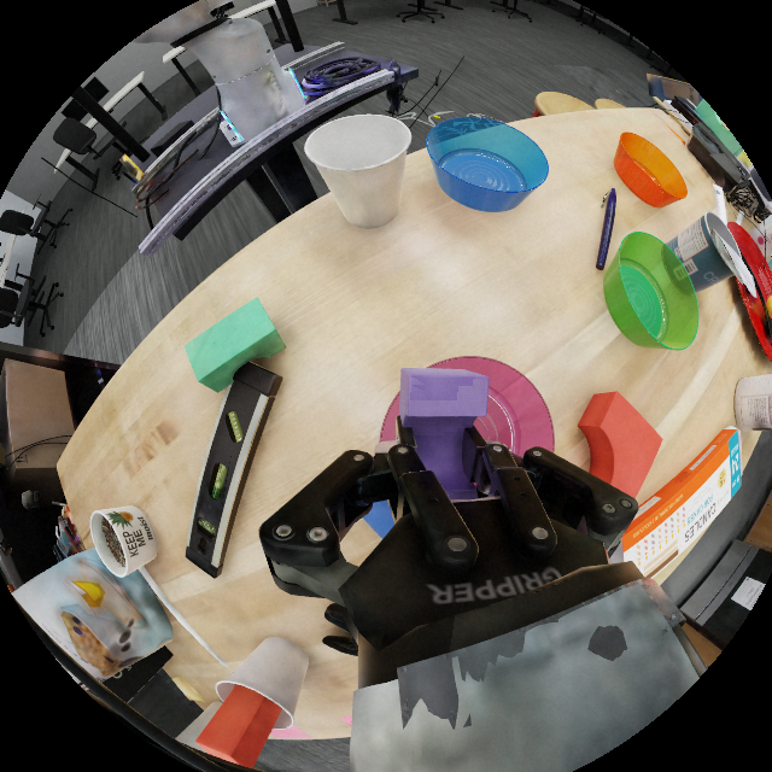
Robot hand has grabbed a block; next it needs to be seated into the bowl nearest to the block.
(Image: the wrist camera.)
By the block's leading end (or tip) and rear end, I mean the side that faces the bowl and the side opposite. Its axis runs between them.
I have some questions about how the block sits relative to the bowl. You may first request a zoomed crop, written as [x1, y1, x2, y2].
[220, 220, 620, 620]
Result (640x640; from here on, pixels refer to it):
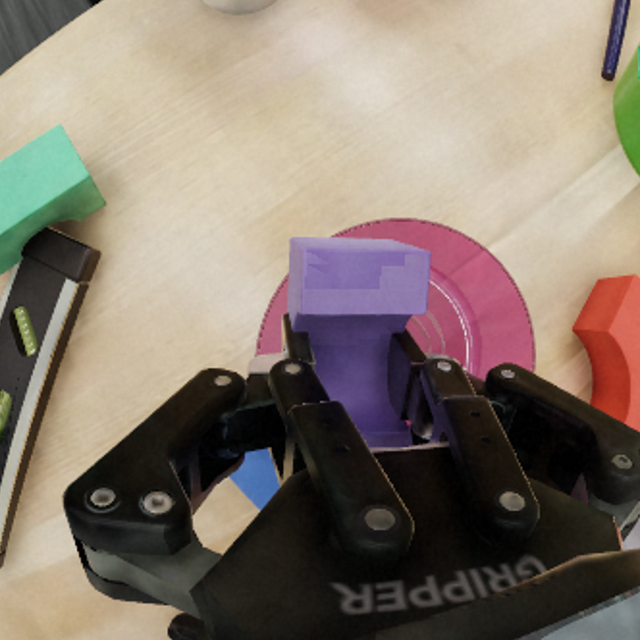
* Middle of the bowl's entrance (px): (403, 365)
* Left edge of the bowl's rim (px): (257, 366)
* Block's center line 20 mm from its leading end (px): (347, 357)
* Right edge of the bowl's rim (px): (533, 358)
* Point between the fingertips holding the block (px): (337, 336)
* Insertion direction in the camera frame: [0.09, 0.09, 0.99]
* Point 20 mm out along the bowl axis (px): (414, 371)
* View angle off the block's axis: 20°
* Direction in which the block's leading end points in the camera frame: [-0.05, -0.14, 0.99]
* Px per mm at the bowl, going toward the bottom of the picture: 2.5
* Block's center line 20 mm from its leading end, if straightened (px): (340, 343)
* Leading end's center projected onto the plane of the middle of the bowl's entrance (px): (334, 337)
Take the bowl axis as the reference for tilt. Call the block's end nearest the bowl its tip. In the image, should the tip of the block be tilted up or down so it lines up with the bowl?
down
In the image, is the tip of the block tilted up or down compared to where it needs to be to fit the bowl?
up
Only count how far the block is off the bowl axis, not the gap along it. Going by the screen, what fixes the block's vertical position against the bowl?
Bring it lower
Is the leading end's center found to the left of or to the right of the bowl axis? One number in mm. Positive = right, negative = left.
-28.0
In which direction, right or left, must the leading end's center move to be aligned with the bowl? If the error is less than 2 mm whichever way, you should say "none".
Right
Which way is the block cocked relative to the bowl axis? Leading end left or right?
Left
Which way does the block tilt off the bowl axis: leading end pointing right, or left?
Left
